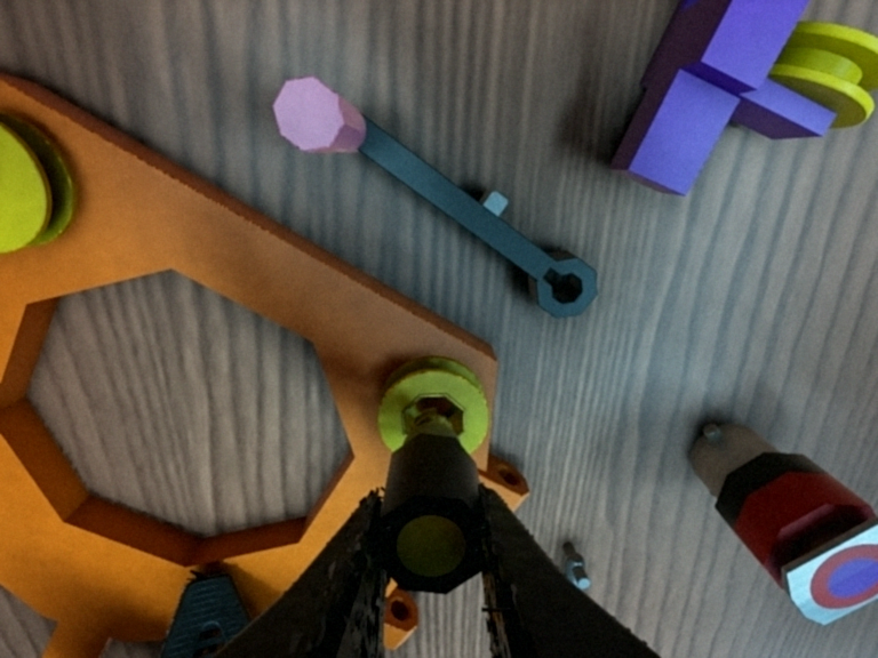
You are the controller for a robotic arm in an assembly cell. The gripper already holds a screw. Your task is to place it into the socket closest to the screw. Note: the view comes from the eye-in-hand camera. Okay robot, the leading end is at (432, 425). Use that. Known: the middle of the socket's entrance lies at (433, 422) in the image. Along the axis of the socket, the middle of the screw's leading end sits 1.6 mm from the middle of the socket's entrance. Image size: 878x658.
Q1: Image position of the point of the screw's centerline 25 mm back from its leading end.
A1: (431, 467)
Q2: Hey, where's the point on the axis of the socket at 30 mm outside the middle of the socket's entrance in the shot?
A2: (437, 490)
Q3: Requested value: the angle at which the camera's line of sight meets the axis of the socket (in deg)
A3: 32.8
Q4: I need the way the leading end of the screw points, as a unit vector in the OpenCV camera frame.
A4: [-0.01, -0.21, 0.98]
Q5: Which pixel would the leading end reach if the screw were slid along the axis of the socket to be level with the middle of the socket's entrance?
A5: (432, 422)
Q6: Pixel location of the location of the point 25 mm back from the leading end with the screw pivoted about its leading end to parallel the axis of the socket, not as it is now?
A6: (435, 481)
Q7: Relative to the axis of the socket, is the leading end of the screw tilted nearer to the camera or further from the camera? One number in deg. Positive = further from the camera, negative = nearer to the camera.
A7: 9.2
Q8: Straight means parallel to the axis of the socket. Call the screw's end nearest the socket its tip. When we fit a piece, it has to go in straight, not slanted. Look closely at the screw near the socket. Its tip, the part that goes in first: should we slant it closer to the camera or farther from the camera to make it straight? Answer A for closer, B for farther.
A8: A
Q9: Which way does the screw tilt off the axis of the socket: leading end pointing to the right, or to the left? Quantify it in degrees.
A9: 1.5° right
